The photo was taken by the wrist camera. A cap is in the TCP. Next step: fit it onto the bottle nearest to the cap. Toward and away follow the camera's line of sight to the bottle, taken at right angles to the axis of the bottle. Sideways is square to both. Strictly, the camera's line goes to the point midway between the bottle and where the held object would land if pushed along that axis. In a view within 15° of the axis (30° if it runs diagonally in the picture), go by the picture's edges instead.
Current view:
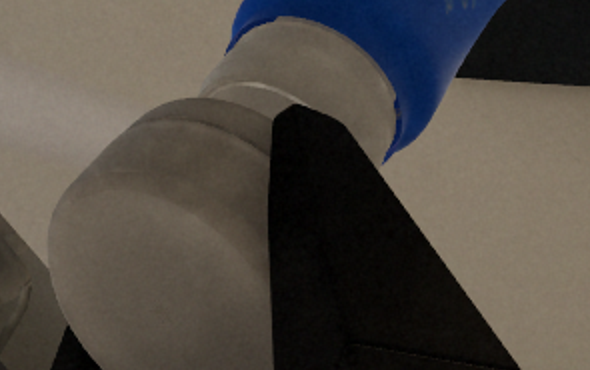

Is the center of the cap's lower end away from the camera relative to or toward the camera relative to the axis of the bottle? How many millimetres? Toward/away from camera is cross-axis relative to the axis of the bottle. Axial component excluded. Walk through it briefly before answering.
Leading end at (232, 214), bottle at (270, 155)
Gap along the axis ≈ 15.7 mm
Pushed straight on, it lands at (276, 147)
Its miss has a component of 10.2 px toward the camera
Scale that way ≈ 3.84 px/mm
Offset = 10.2 / 3.84 = 2.7 mm
Final answer: 2.7 mm toward
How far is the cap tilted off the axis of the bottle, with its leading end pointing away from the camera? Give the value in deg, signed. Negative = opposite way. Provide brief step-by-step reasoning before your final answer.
Leading end at (232, 214)
20 mm back along its center line: (162, 310)
If it were straight, that would be at (159, 326)
The difference has a component of 12.0 px toward the camera
At about 3.8 px/mm, that's 12.0 / 3.8 = 3.2 mm
Its tail end leans asin(3.2 / 20) = 9° that way, so its leading end points away from the camera
Final answer: 9
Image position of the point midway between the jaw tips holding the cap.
(211, 183)
